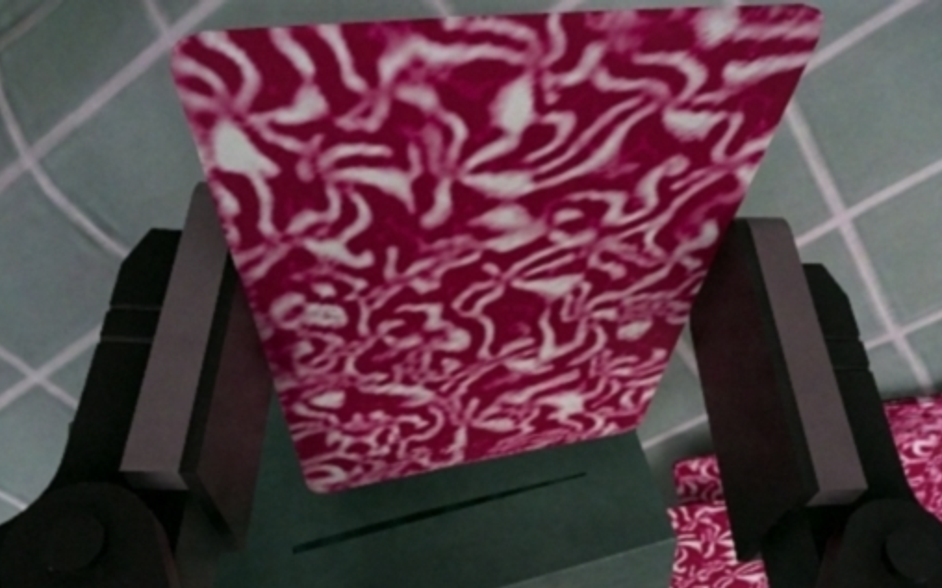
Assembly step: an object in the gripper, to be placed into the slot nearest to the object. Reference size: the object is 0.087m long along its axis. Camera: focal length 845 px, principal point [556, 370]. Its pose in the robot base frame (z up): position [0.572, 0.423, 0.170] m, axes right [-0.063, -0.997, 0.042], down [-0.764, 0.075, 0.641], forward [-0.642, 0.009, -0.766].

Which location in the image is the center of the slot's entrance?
[441, 509]
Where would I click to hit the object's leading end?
[481, 460]
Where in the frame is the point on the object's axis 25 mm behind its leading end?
[488, 387]
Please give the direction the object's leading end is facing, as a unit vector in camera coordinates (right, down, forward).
[-0.12, 0.51, 0.85]
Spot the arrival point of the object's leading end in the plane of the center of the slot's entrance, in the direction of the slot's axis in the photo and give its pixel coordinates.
[495, 514]
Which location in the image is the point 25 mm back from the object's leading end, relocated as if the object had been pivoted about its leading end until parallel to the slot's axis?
[460, 377]
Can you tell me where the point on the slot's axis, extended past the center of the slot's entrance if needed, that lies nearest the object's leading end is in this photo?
[421, 455]
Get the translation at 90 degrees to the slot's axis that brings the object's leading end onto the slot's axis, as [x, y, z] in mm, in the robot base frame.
[0.5, 10.3, -1.8]
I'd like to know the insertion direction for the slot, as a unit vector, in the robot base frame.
[-0.96, 0.00, -0.26]
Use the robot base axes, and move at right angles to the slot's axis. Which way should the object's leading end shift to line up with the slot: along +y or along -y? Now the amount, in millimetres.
10.3 mm +y
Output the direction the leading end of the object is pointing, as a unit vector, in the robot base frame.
[-0.93, 0.16, -0.33]
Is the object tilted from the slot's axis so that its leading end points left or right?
left
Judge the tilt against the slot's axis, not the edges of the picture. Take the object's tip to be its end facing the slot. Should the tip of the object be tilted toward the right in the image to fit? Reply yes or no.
yes
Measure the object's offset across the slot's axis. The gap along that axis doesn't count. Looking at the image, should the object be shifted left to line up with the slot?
Yes
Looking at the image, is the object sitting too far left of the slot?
No
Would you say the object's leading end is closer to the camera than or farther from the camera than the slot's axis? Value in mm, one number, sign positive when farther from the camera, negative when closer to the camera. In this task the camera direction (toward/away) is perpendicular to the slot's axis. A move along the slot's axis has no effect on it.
-4.6
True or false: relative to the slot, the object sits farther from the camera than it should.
False
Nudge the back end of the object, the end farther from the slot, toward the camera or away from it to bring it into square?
Away from it
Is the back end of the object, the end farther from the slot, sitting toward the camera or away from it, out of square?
Toward the camera
